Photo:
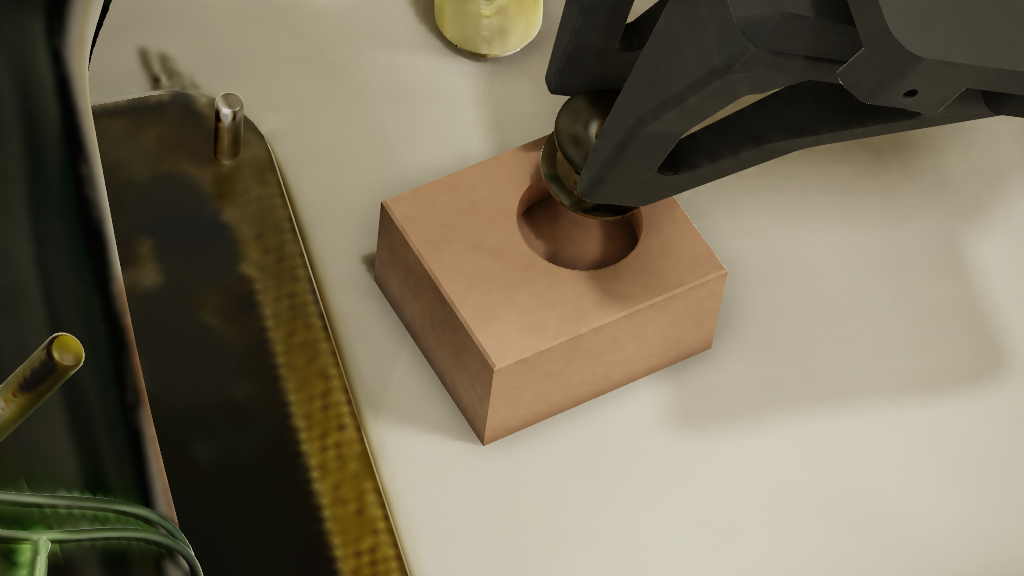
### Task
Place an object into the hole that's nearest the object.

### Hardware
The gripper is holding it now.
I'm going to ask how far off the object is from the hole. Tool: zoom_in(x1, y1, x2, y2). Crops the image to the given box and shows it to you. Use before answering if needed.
zoom_in(430, 40, 720, 330)
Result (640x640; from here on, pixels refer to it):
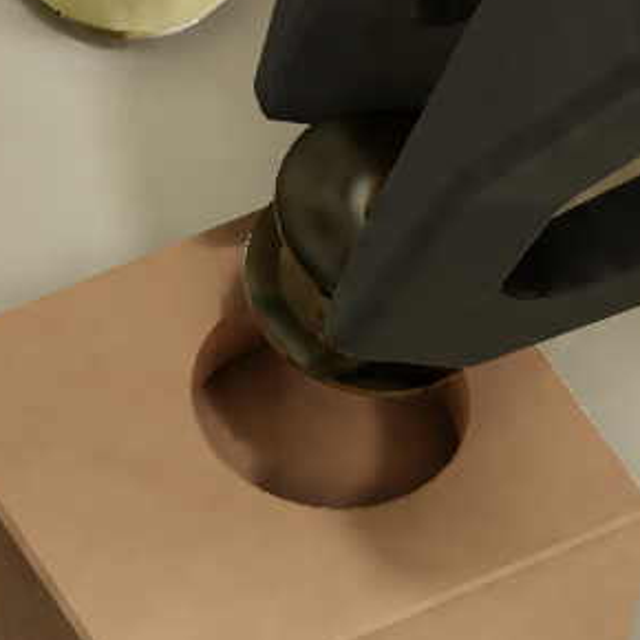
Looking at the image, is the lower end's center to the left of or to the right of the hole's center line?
Right
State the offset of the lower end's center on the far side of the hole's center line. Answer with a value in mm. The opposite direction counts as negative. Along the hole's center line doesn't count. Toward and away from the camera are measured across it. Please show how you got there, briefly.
Lower end at (367, 286), hole at (330, 395)
Gap along the axis ≈ 9.2 mm
Pushed straight in, it lands at (355, 356)
Its miss has a component of 41.9 px to the far side
Scale that way ≈ 9.9 px/mm
Offset = 41.9 / 9.9 = 4.2 mm
Answer: +4.2
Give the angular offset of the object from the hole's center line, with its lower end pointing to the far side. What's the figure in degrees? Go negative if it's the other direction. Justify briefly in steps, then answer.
If it were straight, the object would be seen about 38° from end-on
It's seen about 34° from end-on
Its top leans 38 - 34 = 4° to the near side, so its lower end points to the far side
Answer: +4
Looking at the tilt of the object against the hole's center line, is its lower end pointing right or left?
Left
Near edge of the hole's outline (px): (312, 506)
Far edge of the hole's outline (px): (348, 285)
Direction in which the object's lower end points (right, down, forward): [-0.22, 0.49, 0.84]
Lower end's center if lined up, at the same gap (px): (342, 325)
